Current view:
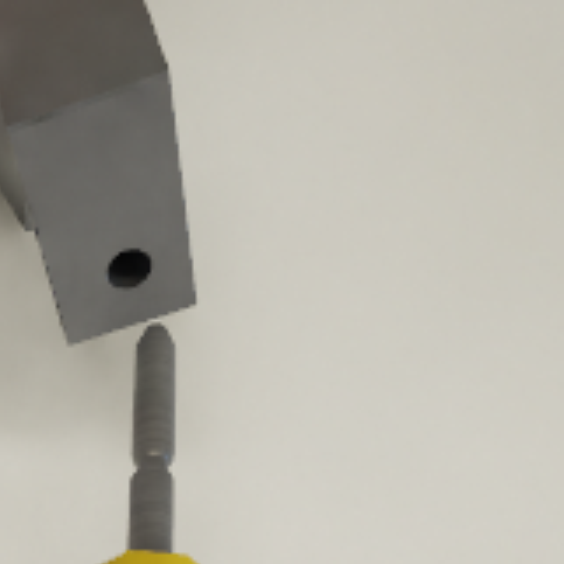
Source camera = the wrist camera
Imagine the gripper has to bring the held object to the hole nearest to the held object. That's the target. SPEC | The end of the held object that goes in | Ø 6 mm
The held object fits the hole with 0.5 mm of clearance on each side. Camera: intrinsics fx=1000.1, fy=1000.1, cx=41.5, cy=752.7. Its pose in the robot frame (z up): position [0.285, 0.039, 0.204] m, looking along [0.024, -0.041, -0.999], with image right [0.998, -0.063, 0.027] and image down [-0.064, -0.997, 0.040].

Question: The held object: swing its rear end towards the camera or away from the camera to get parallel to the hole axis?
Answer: away
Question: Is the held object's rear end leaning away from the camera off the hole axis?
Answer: no
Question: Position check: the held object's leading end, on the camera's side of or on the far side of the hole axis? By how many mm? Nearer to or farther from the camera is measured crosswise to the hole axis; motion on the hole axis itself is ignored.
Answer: 2 mm to the far side
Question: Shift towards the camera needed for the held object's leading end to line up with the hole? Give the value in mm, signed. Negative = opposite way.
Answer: 2
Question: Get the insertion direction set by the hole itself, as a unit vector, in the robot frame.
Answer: [-0.10, 0.89, -0.45]
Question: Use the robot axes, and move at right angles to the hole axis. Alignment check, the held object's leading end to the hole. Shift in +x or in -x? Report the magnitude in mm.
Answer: 2 mm -x
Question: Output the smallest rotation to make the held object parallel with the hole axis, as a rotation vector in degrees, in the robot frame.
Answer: [3, 6, 12]
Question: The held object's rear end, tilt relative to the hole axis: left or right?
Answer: left
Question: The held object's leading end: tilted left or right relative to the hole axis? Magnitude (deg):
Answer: 12.2 deg right
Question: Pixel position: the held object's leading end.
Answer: (156, 331)
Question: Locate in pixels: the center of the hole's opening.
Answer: (129, 269)
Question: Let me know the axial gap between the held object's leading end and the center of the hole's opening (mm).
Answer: 12
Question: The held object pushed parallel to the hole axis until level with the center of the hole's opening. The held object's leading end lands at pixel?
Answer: (140, 276)
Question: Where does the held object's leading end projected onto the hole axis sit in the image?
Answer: (145, 324)
